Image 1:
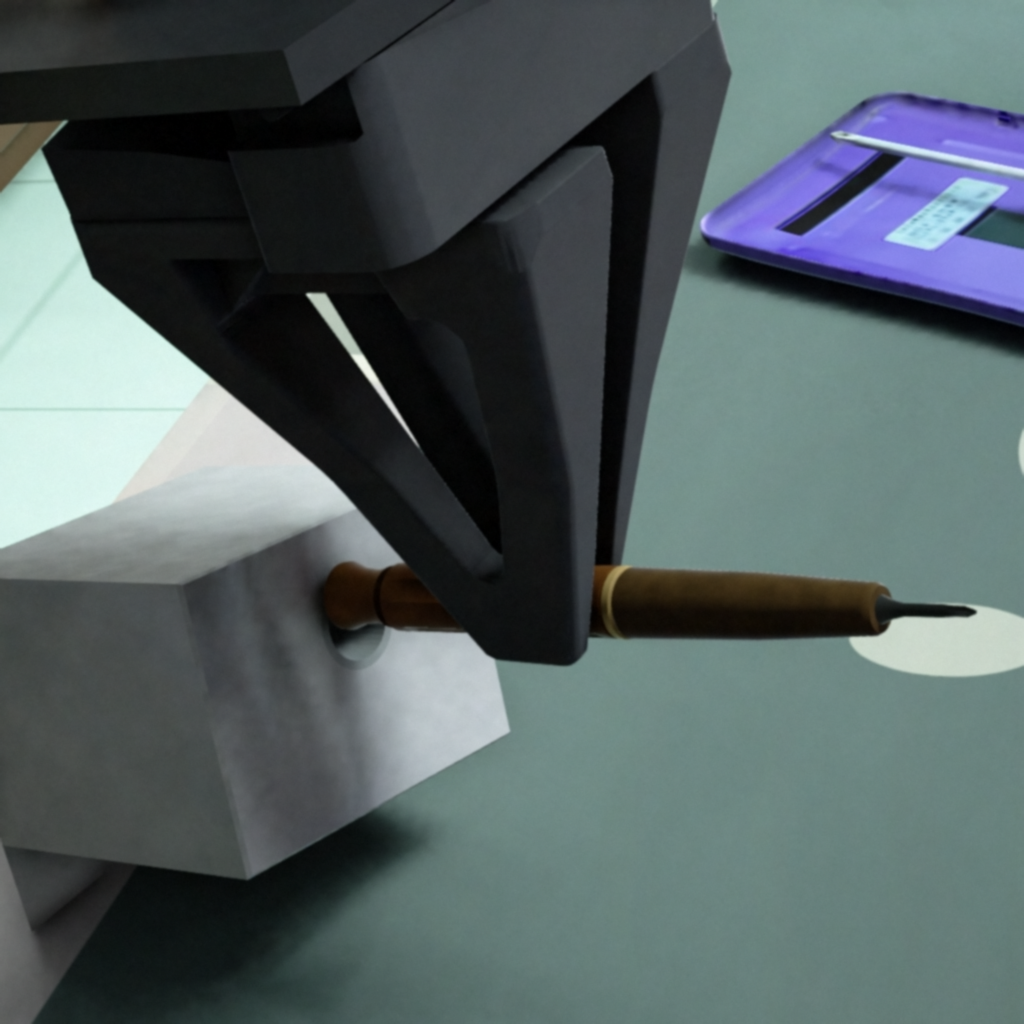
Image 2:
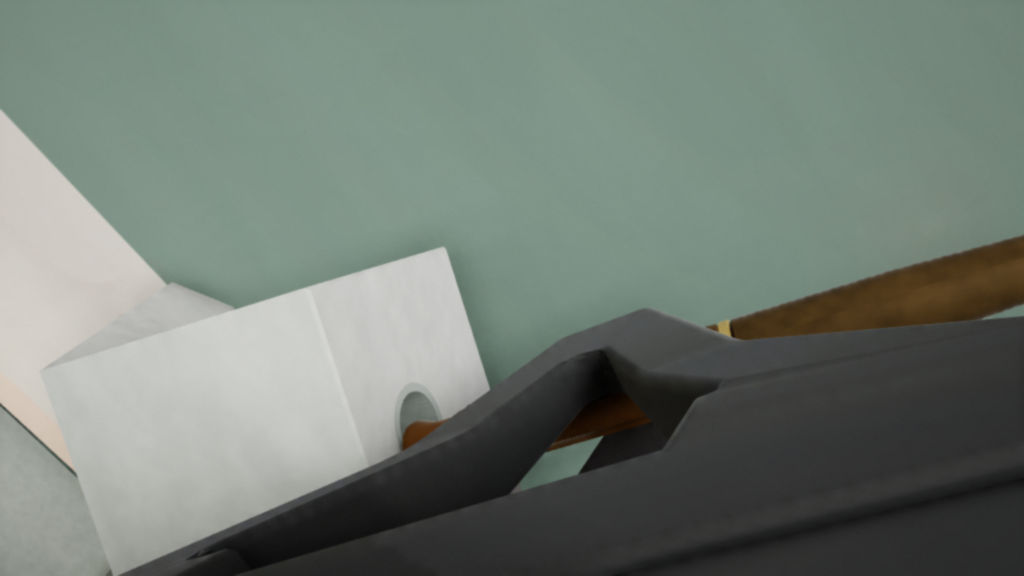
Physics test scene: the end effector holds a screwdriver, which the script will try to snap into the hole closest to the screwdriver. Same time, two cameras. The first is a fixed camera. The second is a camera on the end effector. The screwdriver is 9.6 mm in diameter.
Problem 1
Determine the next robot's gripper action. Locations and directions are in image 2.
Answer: Swing the screwdriver's tail end 5° down in the image, pivoting on its leading end. Move the screwdriver 3.9 mm up in the image and 3.8 mm farther from the camera. Then slide it straight in.
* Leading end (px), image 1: (343, 595)
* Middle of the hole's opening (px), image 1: (357, 620)
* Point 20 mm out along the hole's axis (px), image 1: (460, 625)
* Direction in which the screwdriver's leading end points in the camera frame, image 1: [-0.80, 0.00, 0.60]
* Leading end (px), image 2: (419, 454)
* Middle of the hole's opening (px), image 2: (420, 427)
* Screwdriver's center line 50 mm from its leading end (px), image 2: (753, 351)
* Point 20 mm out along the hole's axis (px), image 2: (538, 403)
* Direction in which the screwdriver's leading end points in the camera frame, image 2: [-0.87, 0.33, 0.37]
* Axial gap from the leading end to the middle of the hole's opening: 1.4 mm
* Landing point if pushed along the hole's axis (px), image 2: (411, 455)
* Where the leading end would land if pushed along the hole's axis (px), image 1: (336, 595)
